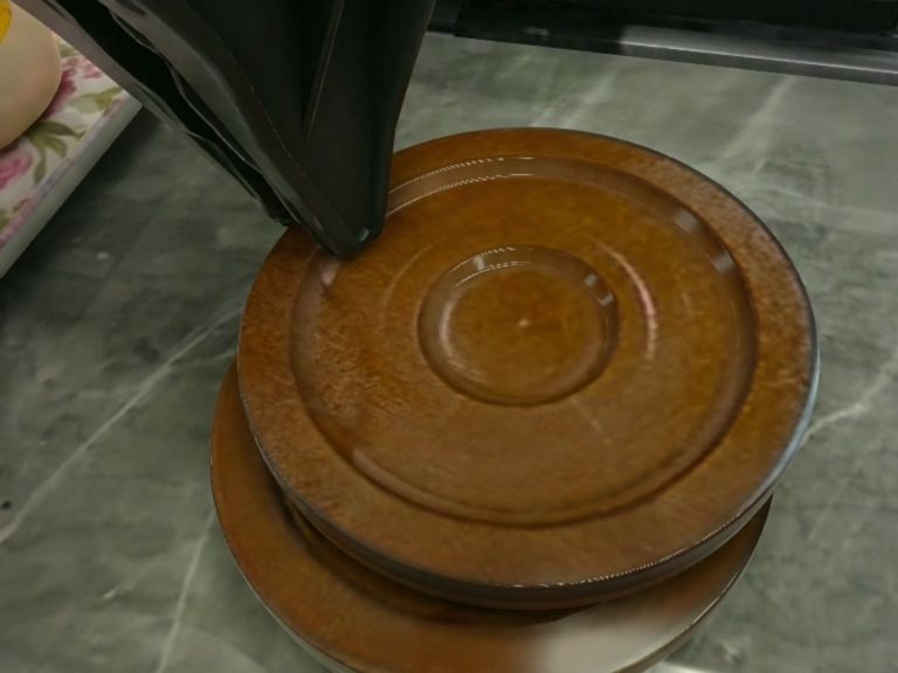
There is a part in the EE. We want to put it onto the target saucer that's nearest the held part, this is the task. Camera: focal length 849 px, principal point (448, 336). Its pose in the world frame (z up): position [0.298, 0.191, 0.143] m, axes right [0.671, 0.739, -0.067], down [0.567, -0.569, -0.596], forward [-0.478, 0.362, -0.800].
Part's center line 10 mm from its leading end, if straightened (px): (520, 316)
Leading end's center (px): (520, 345)

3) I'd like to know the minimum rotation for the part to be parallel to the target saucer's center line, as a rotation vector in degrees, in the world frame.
[0, 0, 0]
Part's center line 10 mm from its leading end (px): (520, 316)
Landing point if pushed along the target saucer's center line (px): (520, 352)

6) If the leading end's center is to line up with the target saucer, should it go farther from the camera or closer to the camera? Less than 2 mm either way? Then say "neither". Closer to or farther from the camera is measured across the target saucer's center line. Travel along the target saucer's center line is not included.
Closer

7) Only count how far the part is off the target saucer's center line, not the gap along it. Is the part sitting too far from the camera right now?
Yes

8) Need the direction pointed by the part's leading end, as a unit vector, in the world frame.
[0.00, 0.00, -1.00]

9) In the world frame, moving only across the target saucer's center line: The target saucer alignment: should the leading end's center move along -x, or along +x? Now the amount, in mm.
+x, 4.4 mm
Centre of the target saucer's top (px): (486, 405)
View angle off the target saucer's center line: 32°

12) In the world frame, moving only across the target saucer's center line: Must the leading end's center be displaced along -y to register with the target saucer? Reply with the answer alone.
Yes
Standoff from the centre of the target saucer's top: 2.4 mm
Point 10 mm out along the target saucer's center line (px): (485, 377)
